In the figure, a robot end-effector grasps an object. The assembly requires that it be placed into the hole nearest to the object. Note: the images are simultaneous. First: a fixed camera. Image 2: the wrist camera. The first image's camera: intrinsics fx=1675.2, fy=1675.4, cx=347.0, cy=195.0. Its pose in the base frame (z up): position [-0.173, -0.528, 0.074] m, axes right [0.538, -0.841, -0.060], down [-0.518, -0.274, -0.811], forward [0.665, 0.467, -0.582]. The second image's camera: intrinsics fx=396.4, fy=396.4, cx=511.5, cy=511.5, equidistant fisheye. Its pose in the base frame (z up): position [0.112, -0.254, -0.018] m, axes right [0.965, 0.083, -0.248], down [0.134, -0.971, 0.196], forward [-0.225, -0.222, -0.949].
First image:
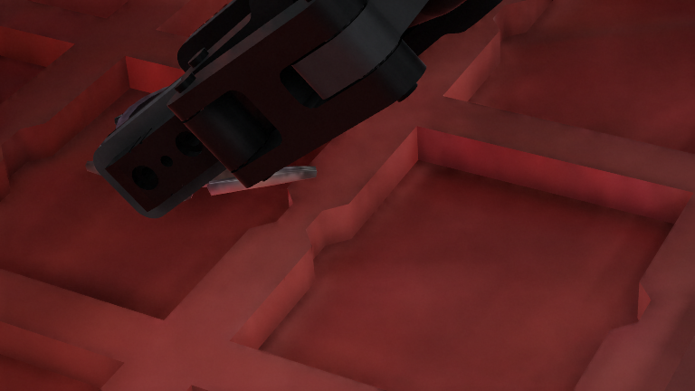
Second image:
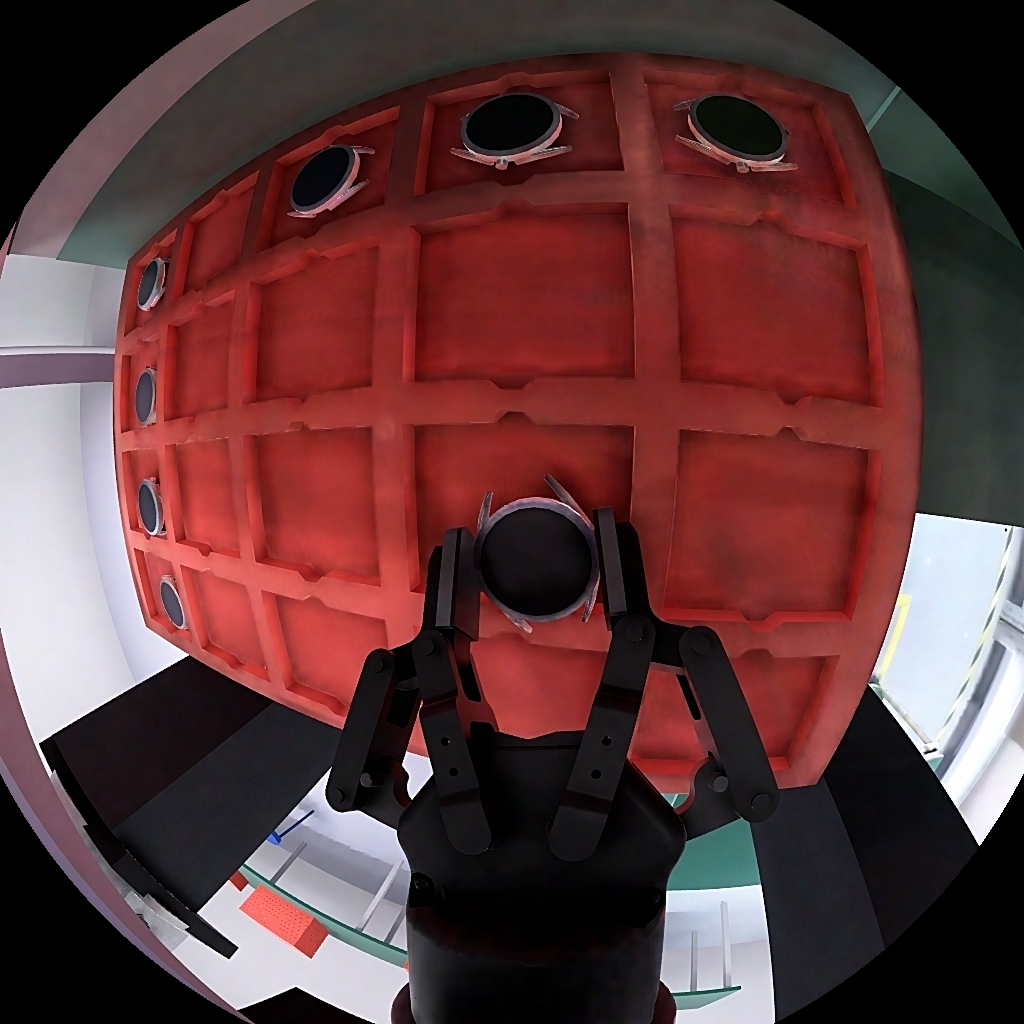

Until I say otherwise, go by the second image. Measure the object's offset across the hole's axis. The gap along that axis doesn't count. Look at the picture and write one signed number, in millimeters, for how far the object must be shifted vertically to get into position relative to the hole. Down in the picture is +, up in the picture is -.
-13.7 mm

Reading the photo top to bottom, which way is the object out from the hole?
Toward the bottom

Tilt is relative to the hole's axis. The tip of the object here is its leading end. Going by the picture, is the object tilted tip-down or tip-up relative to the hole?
tip-down

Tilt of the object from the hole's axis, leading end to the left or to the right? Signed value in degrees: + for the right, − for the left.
-3

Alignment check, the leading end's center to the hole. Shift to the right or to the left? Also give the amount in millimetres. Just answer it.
Left, 11.9 mm

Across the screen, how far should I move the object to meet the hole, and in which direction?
11.9 mm to the left

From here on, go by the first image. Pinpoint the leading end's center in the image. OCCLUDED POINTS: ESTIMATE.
x=213, y=153

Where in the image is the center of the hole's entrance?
x=141, y=173

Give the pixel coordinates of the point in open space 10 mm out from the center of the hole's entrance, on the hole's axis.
x=136, y=139

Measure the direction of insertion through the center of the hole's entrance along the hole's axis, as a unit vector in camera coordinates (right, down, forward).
[0.06, 0.81, 0.58]

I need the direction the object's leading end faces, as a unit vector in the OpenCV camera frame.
[0.09, 0.85, 0.52]

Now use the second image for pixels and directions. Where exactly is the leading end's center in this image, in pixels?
x=538, y=556

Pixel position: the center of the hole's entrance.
x=509, y=518

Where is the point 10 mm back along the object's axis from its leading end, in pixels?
x=535, y=563

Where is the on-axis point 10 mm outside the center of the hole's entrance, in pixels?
x=502, y=524

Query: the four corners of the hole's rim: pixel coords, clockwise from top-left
x=401, y=413, x=637, y=413, x=621, y=625, x=410, y=600

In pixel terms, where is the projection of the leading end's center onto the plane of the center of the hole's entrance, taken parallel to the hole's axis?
x=539, y=554

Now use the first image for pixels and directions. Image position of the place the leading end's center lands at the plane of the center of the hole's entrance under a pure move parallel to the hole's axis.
x=214, y=160
